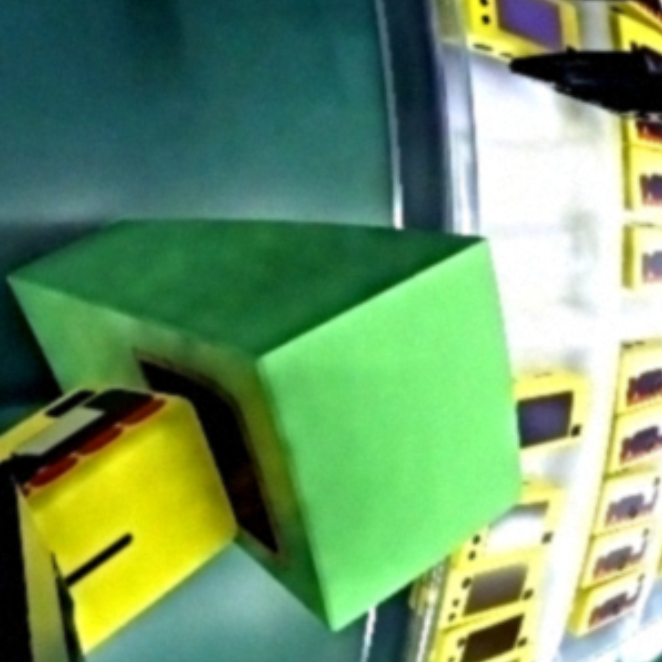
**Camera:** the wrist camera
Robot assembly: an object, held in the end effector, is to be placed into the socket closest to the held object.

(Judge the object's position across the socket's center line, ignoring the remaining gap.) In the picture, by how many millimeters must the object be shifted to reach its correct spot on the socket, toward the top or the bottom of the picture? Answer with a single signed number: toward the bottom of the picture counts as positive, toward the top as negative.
+2.6 mm
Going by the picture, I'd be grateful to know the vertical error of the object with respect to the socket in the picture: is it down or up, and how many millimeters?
Up, 2.6 mm
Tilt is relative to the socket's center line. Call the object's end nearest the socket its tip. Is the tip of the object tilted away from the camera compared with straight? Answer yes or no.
yes
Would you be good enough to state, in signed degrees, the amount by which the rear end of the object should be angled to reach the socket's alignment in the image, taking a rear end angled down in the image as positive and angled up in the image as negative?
-6°
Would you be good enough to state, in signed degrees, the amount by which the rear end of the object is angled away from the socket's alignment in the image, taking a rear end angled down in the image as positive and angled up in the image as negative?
+6°
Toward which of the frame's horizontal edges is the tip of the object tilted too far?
Toward the top edge
